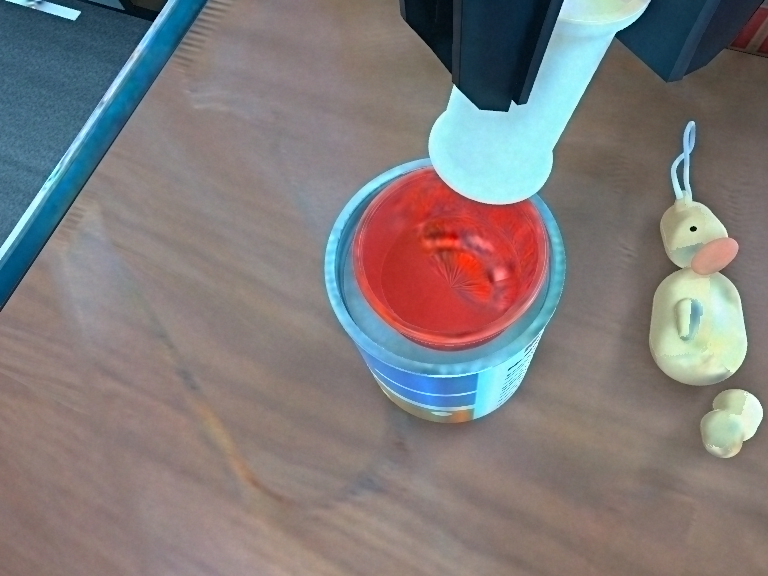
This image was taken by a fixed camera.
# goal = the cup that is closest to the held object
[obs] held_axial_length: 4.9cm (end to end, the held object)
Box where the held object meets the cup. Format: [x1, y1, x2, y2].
[310, 0, 750, 440]
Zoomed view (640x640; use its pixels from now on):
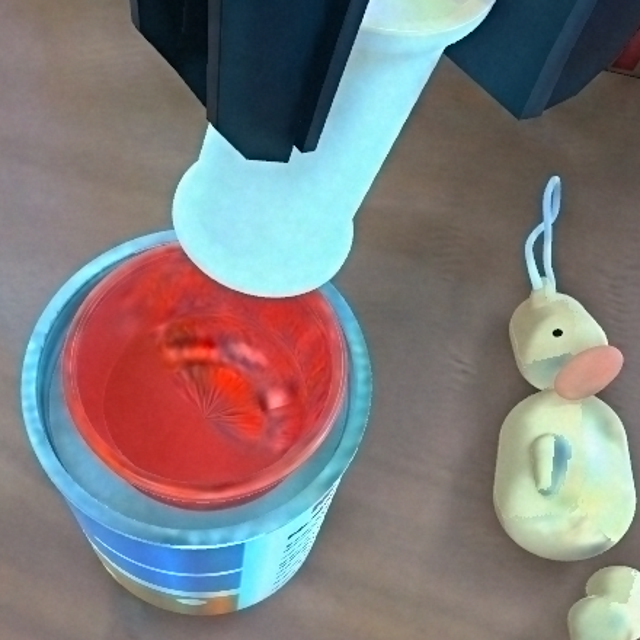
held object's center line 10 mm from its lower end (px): (278, 181)
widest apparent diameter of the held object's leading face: 181 px
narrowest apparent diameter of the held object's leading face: 139 px

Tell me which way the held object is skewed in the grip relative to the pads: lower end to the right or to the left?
right

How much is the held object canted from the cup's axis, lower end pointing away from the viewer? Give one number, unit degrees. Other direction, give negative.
-5.2

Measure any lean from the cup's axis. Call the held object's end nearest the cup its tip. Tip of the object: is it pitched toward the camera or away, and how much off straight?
Toward, 5.2°
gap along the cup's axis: 10.2 mm

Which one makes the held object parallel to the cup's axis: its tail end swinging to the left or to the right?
left

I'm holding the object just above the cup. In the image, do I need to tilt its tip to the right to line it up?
Yes
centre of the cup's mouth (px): (201, 358)

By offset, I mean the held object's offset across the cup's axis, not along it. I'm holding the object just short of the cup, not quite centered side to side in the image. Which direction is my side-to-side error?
Rightward.
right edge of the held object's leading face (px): (348, 235)
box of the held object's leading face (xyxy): [171, 155, 348, 299]
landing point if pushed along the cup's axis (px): (258, 258)
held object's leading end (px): (260, 223)

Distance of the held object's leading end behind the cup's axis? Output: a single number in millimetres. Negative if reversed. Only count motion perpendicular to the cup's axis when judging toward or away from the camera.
19.4

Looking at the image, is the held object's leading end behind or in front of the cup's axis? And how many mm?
behind, 19.4 mm
